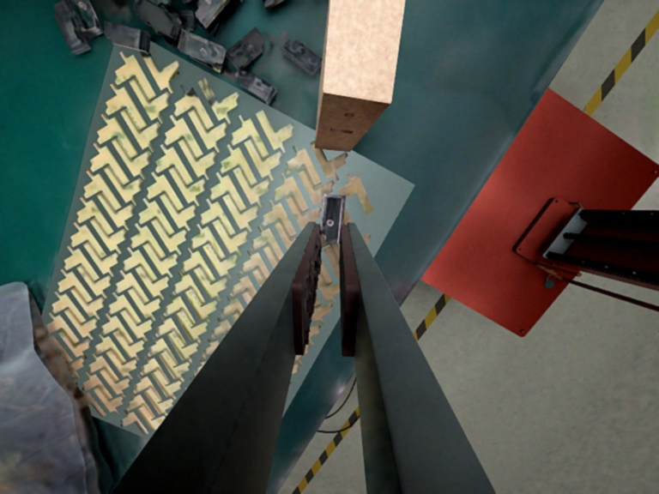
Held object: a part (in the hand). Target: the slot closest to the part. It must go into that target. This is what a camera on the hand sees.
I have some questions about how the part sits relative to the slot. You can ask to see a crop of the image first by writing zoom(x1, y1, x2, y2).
zoom(280, 90, 460, 270)
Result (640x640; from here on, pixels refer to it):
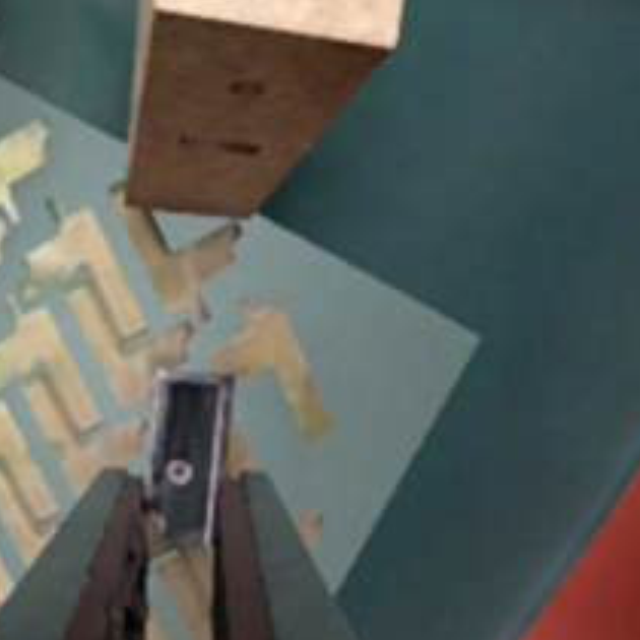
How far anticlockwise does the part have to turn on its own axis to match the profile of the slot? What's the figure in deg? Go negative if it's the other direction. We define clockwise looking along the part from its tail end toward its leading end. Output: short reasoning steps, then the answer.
Across its leading end, its midline runs from [161, 367] to [231, 375]
Matched to the slot, that would run from [159, 368] to [234, 375]
So it's rolled about 14° clockwise
Final answer: 14
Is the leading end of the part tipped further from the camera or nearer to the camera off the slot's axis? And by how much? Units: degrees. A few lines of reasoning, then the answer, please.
If it were straight, the part would be seen about 87° from end-on
It's seen about 86° from end-on
Its tail end leans 87 - 86 = 1° nearer to the camera, so its leading end points further from the camera
Final answer: further, 1°
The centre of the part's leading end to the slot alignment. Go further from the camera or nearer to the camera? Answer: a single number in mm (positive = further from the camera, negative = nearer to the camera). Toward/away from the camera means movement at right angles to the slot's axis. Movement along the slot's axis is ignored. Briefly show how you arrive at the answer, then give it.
Leading end at [197, 371], slot at [219, 145]
Gap along the axis ≈ 26.0 mm
Pushed straight in, it lands at [220, 136]
Its miss has a component of 9.6 px nearer to the camera
Scale that way ≈ 3.13 px/mm
Offset = 9.6 / 3.13 = 3.1 mm
Final answer: 3.1
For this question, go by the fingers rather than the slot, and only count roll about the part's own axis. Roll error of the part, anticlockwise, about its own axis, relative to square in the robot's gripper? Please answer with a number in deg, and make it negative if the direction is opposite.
-22
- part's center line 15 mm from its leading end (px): [185, 497]
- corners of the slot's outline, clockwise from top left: [180, 134], [263, 146], [257, 156], [177, 144]
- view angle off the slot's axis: 72°
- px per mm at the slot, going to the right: 8.6
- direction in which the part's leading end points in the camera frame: [0.09, -0.98, -0.18]
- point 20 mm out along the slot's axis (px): [202, 323]
